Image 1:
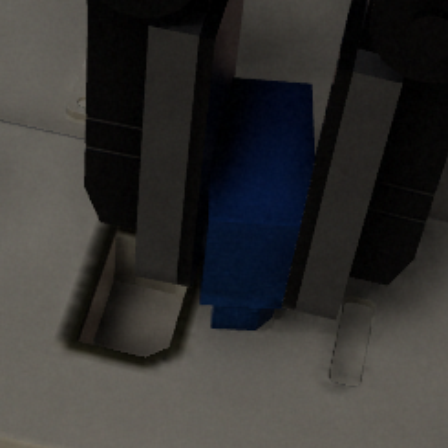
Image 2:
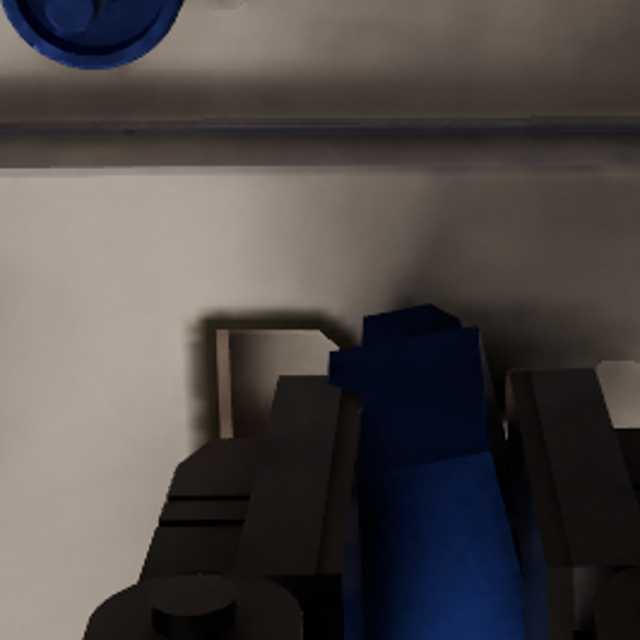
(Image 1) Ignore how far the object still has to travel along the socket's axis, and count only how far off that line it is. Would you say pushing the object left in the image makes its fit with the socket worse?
No

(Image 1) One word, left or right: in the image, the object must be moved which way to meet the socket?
left

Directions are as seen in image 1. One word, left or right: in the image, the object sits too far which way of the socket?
right

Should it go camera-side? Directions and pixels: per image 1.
Yes.

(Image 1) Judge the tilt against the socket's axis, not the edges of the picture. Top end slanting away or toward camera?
toward

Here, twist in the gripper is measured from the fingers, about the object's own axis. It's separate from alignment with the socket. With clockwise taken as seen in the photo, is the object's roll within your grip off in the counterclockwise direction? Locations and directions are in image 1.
Yes

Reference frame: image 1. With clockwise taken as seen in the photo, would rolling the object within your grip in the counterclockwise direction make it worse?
Yes

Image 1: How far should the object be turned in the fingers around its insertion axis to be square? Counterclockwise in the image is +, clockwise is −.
-11°

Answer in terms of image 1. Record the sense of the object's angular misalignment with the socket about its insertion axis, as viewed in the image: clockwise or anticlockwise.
anticlockwise
